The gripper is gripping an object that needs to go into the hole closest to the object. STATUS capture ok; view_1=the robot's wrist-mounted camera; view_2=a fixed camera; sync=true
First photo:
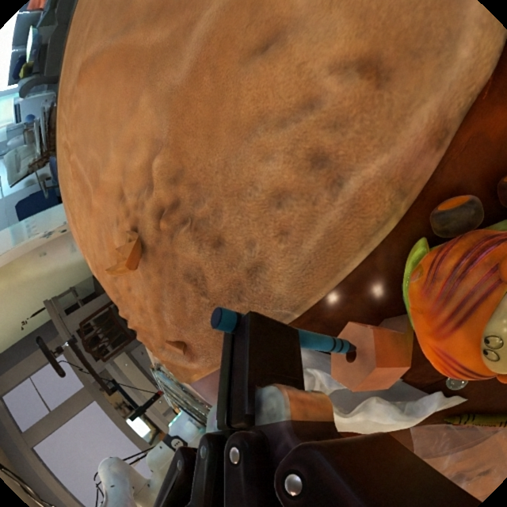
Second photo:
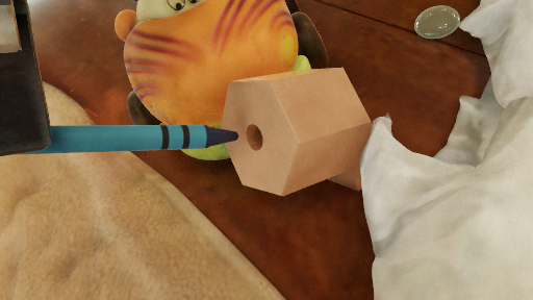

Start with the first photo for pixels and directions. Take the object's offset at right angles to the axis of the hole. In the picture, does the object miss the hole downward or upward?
It misses upward in the picture.

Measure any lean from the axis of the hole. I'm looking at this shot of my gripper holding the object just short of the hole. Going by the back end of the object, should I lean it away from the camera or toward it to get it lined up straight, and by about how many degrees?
Away from the camera, 15°

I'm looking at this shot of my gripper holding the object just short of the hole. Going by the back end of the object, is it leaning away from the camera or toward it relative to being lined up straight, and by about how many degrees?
Toward the camera, 15°

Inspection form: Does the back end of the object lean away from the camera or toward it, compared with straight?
The back end leans 15° toward the camera.

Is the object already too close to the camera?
Yes
